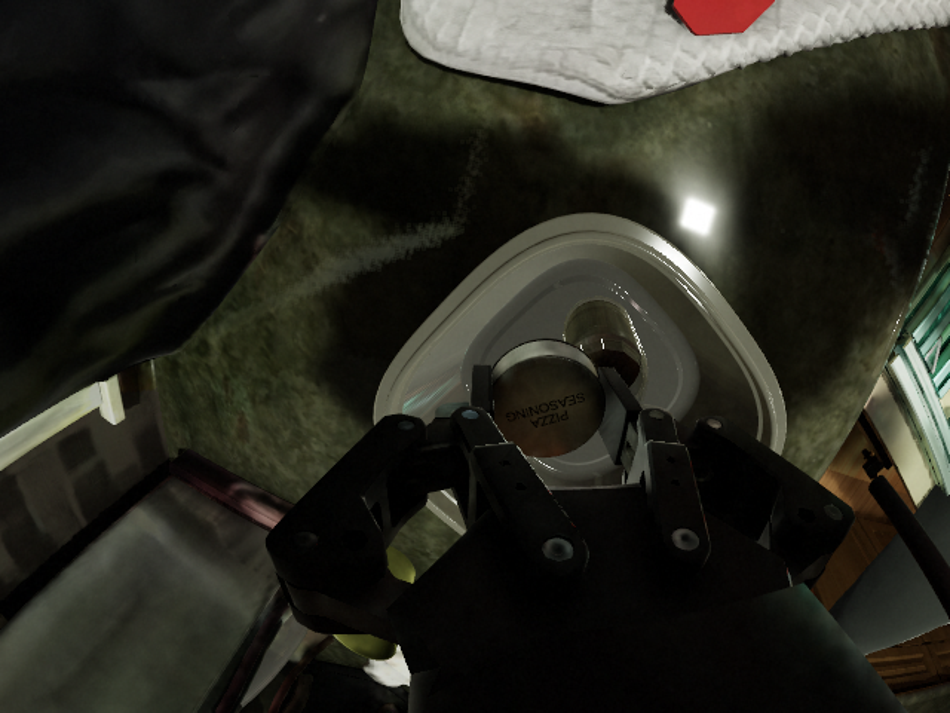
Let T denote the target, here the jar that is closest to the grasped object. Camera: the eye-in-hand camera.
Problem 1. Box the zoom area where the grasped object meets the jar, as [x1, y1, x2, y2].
[370, 240, 750, 620]
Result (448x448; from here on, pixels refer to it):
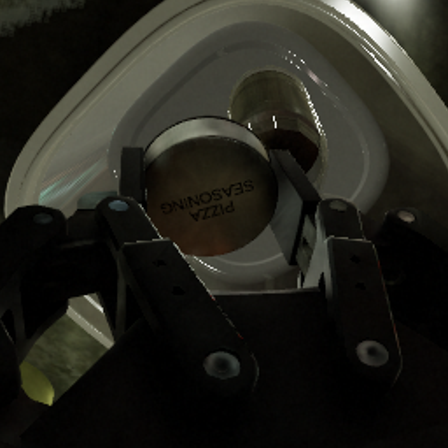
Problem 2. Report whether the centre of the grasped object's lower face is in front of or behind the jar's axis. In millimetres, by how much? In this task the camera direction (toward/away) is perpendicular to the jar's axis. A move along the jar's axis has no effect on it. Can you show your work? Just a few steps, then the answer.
Leading end at [205, 178], jar at [278, 172]
Gap along the axis ≈ 21.7 mm
Pushed straight on, it lands at [209, 152]
Its miss has a component of 20.9 px toward the viewer
Scale that way ≈ 2.5 px/mm
Offset = 20.9 / 2.5 = 8.4 mm
So: In front, 8.4 mm
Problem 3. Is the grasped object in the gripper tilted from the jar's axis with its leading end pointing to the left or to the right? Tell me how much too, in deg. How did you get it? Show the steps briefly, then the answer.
Leading end at [205, 178]
10 mm back along its center line: [207, 193]
If it were straight, that would be at [202, 192]
The difference has a component of 4.9 px to the right
At about 3.2 px/mm, that's 4.9 / 3.2 = 1.5 mm
Its back end leans asin(1.5 / 10) = 9° that way, so its leading end points to the left
So: Left, 9°
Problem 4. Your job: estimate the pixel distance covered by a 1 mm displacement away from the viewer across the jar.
2.5
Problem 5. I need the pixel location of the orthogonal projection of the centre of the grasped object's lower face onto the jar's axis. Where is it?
[282, 200]
